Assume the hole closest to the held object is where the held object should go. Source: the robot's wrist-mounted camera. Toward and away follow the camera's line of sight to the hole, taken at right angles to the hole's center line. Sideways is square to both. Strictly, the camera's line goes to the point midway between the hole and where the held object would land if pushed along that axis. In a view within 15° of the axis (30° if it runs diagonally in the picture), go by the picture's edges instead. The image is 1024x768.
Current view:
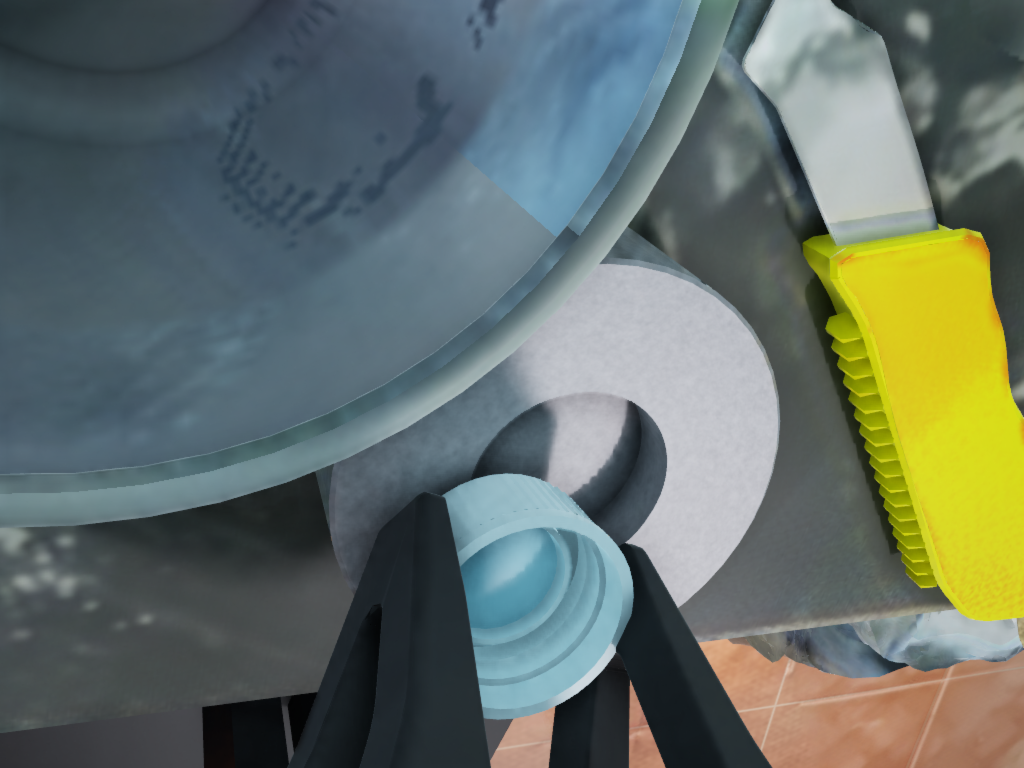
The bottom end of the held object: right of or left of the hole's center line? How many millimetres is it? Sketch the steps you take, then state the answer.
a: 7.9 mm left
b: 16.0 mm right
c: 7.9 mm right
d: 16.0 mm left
Leading end at [491, 562], hole at [570, 486]
Gap along the axis ≈ 3.2 mm
Pushed straight in, it lands at [485, 550]
Its miss has a component of 105.2 px left
Scale that way ≈ 6.56 px/mm
Offset = 105.2 / 6.56 = 16.0 mm
So: d

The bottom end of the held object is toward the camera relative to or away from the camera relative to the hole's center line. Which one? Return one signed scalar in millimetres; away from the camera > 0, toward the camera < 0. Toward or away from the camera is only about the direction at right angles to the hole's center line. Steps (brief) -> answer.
Leading end at [491, 562], hole at [570, 486]
Gap along the axis ≈ 3.2 mm
Pushed straight in, it lands at [485, 550]
Its miss has a component of 12.8 px away from the camera
Scale that way ≈ 5.1 px/mm
Offset = 12.8 / 5.1 = 2.5 mm
So: +2.5

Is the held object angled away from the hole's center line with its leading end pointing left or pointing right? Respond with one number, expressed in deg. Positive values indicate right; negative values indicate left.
-5

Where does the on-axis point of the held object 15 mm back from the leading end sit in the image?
[526, 616]

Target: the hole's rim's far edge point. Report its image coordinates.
[606, 556]

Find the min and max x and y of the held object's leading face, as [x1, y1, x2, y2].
[393, 470, 582, 649]

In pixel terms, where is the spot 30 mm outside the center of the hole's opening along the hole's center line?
[654, 613]

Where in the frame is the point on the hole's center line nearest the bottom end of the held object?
[577, 498]
